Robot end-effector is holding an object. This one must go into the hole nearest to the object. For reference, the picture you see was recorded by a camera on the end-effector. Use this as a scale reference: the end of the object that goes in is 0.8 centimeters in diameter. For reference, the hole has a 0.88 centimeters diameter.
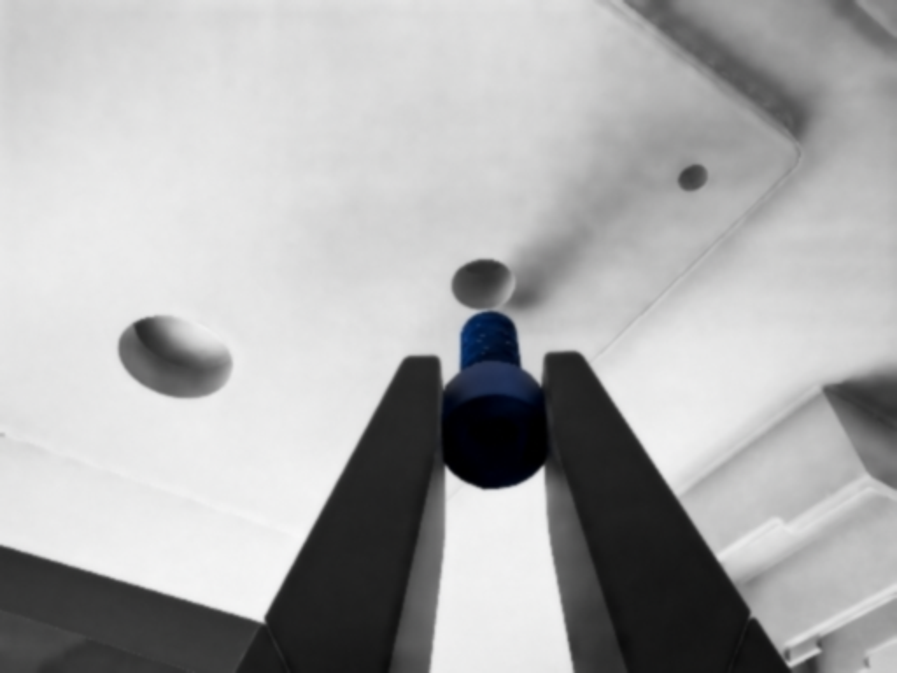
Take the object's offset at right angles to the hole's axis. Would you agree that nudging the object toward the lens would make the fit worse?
No
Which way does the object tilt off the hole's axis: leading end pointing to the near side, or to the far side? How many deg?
15° to the far side
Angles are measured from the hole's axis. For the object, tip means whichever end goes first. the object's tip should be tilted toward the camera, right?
yes
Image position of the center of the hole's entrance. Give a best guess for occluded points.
(483, 285)
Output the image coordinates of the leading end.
(488, 335)
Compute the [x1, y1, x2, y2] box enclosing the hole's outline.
[452, 260, 514, 309]
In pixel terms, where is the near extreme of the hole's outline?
(481, 259)
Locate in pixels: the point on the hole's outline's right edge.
(514, 283)
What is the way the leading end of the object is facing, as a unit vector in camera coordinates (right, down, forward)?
[0.03, -0.43, 0.90]
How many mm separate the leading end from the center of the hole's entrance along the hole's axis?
5.4 mm
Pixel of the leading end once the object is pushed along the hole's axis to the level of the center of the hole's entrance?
(487, 311)
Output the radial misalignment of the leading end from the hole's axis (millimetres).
4.9
